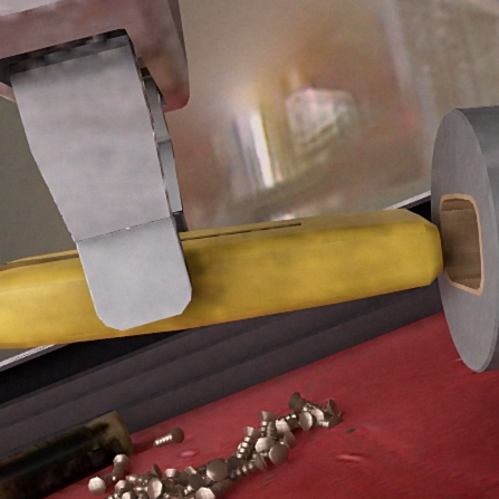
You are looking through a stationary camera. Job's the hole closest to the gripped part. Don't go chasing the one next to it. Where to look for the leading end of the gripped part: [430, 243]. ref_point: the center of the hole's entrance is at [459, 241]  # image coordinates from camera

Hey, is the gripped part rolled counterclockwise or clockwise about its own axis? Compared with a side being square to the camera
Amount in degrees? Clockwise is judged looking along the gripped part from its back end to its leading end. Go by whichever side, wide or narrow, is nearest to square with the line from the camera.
clockwise, 11°
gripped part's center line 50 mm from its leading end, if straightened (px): [200, 266]

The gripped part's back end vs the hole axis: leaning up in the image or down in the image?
down

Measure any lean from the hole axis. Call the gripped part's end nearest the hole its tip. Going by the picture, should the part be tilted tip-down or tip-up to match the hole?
tip-down
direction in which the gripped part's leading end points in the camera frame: [0.99, -0.15, 0.08]

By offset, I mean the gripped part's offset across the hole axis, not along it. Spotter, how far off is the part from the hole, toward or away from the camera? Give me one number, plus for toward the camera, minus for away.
-12.9 mm

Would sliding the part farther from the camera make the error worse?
Yes
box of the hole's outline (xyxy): [441, 198, 481, 289]
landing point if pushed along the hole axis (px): [445, 241]

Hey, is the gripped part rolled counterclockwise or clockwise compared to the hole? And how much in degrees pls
clockwise, 7°

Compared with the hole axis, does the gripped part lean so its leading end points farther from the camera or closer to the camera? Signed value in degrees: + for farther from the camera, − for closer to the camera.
-1
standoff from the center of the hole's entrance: 3.4 mm
